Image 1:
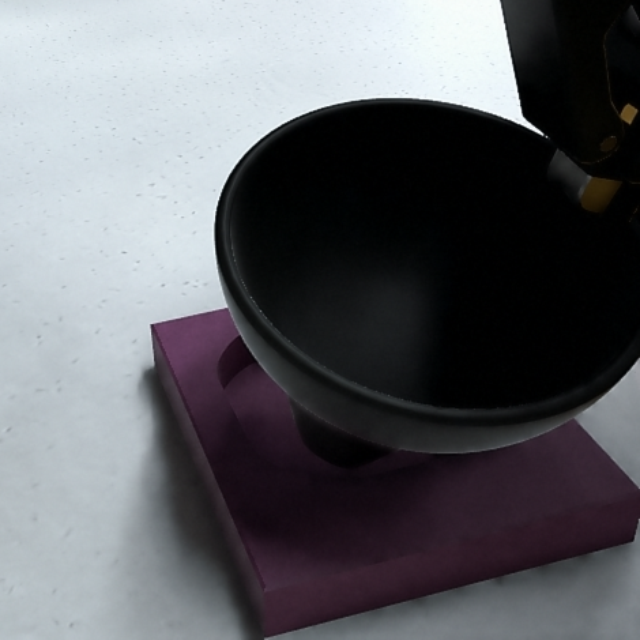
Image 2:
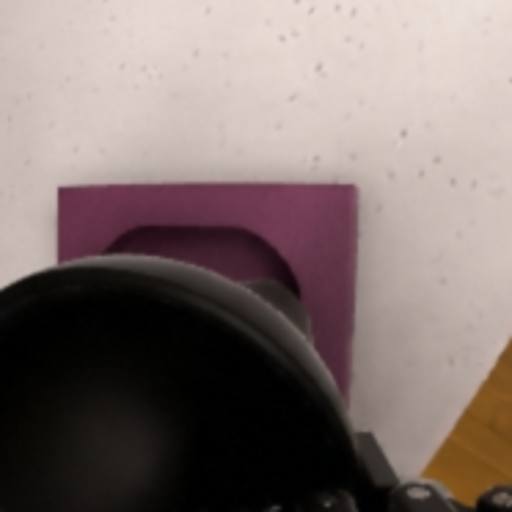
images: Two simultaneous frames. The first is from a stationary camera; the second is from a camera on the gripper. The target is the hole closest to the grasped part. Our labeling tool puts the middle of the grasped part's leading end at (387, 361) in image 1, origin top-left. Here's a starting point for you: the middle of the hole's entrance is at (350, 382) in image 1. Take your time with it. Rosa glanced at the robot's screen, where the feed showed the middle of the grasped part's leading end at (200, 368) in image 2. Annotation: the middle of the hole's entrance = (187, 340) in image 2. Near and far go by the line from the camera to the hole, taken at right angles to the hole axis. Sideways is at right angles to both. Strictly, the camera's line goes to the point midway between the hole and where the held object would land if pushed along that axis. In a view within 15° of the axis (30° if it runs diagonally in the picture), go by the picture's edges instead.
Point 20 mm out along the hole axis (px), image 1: (351, 336)
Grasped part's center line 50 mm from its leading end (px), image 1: (420, 264)
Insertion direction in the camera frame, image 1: [0.11, 0.84, 0.53]
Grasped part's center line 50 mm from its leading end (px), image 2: (147, 456)
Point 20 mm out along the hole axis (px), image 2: (165, 350)
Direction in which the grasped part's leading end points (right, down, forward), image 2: [0.25, -0.43, 0.87]
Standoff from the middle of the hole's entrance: 12.0 mm
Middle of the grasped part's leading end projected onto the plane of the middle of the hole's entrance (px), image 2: (212, 361)
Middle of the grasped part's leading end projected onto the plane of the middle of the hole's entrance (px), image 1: (386, 389)

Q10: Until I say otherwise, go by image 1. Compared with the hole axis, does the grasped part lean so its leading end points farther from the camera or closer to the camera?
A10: Farther

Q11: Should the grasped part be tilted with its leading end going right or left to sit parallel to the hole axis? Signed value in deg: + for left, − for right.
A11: -8.8

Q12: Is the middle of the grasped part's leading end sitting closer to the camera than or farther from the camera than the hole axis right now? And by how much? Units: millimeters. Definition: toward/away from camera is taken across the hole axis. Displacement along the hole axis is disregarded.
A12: Closer, 2.3 mm

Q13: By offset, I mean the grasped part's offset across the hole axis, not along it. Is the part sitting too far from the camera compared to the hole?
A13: No

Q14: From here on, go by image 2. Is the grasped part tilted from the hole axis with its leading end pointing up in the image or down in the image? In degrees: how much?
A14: Up, 15.7 degrees

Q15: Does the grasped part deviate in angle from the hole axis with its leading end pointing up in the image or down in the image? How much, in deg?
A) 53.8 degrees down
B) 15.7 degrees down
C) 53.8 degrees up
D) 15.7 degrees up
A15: D

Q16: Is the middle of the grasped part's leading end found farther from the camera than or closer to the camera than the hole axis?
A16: Closer

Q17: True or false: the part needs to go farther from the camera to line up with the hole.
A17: True
